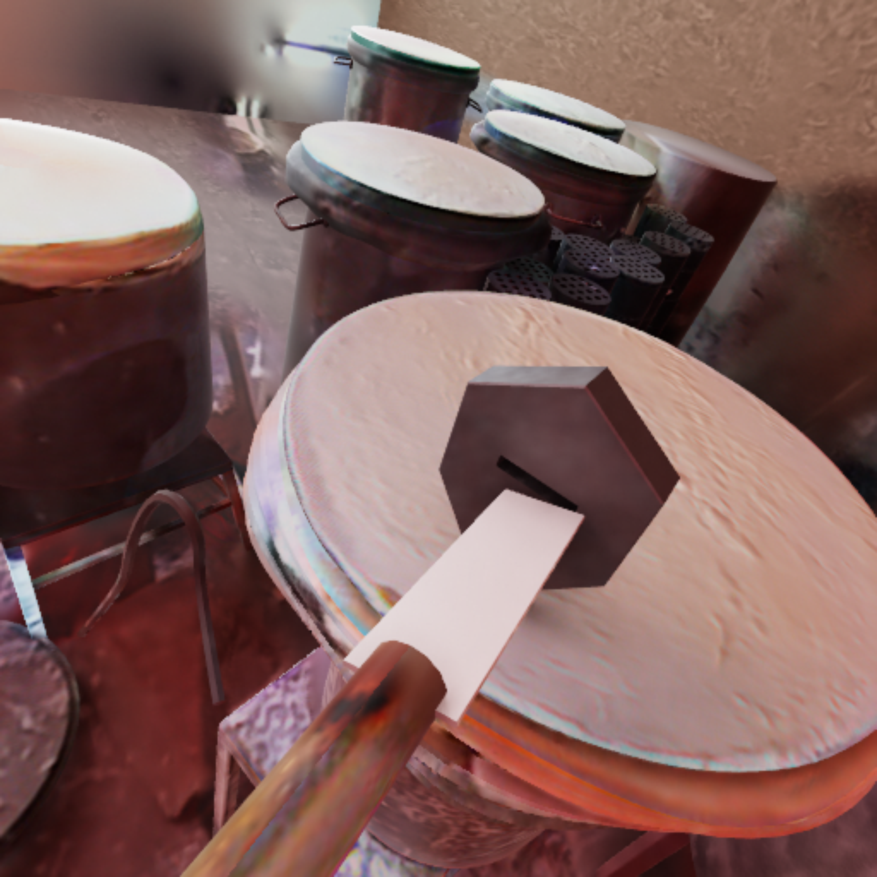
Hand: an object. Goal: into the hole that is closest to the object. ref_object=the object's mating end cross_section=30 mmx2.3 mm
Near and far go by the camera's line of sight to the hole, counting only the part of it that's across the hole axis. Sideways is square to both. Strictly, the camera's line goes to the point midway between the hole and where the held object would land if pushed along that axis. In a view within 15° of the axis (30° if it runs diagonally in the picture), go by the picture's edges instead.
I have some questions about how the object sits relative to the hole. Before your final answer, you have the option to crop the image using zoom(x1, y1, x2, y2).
zoom(270, 330, 680, 740)
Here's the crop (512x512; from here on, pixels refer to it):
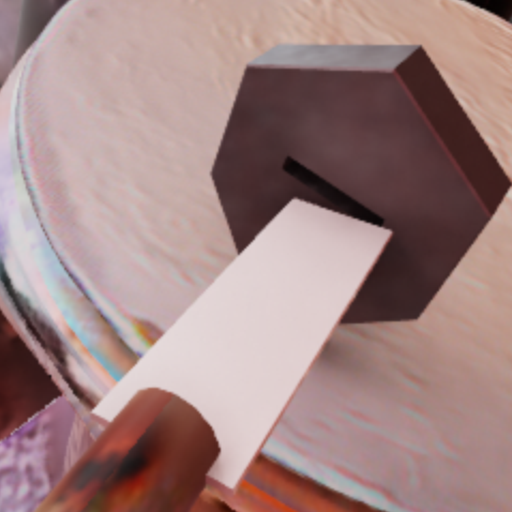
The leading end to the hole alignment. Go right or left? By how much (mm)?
left, 6.5 mm
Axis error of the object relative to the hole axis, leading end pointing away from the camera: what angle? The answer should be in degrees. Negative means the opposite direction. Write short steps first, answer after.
If it were straight, the object would be seen about 42° from end-on
It's seen about 35° from end-on
Its tail end leans 42 - 35 = 7° towards the camera, so its leading end points away from the camera
Answer: 7
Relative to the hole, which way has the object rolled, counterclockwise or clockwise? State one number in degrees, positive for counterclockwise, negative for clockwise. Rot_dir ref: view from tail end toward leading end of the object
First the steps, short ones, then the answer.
Across its leading end, its midline runs from (292, 200) to (392, 234)
Matched to the hole, that would run from (296, 189) to (387, 245)
So it's rolled about 15° counterclockwise
Answer: 15
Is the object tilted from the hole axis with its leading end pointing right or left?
left
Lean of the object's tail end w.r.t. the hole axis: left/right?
right
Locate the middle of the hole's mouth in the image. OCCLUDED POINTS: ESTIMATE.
(331, 193)
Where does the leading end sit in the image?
(341, 217)
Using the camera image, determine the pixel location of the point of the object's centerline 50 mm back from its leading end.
(266, 315)
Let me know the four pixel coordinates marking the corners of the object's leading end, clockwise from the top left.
(293, 197), (393, 231), (391, 237), (292, 203)
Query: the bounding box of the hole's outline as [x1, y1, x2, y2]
[281, 155, 385, 233]
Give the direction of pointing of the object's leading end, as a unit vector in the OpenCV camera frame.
[0.49, -0.36, 0.79]
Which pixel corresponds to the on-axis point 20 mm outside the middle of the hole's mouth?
(297, 228)
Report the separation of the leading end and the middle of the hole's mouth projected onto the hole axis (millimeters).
3.1 mm
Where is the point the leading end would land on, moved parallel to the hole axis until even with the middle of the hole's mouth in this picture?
(345, 211)
